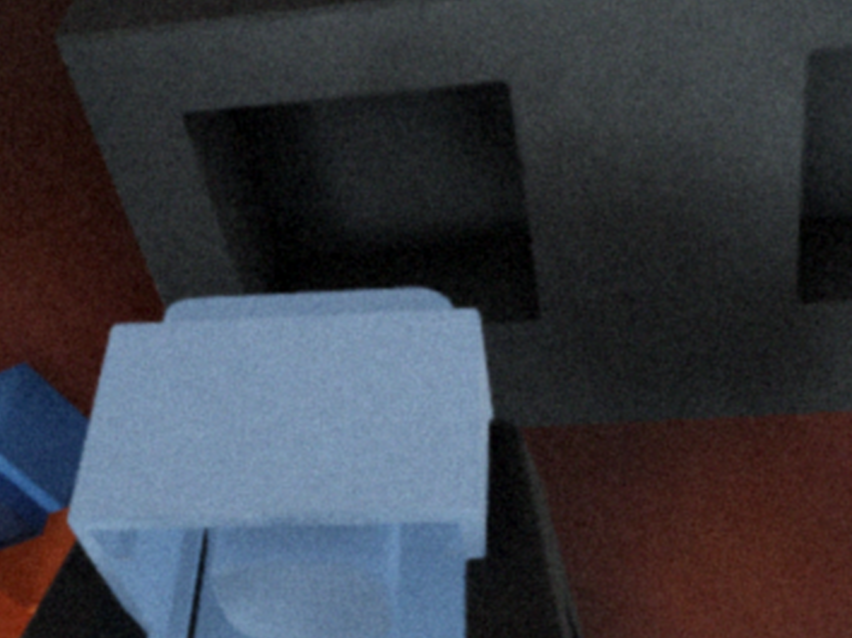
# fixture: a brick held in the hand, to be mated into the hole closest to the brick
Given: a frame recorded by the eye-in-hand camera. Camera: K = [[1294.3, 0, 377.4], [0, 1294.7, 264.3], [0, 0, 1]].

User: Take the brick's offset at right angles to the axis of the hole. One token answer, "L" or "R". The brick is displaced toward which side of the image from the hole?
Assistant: L

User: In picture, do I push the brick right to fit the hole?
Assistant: Yes

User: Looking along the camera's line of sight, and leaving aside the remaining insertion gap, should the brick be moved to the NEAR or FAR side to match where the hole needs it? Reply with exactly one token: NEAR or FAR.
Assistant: FAR

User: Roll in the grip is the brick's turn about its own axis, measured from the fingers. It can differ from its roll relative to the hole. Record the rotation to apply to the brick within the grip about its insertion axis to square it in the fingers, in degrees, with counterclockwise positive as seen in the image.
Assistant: +7°

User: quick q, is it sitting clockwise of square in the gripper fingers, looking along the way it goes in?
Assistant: yes

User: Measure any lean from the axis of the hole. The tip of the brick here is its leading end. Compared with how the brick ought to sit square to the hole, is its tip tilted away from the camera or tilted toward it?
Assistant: Toward it

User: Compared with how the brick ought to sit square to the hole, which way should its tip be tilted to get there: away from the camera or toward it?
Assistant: Away from the camera

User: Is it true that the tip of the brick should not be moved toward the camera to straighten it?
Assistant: Yes

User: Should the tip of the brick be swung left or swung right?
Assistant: It should be swung right.

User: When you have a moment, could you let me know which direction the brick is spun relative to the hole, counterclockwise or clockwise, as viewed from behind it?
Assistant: Clockwise

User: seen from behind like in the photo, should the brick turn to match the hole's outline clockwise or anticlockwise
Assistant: anticlockwise

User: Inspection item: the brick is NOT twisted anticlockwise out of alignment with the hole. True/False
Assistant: True
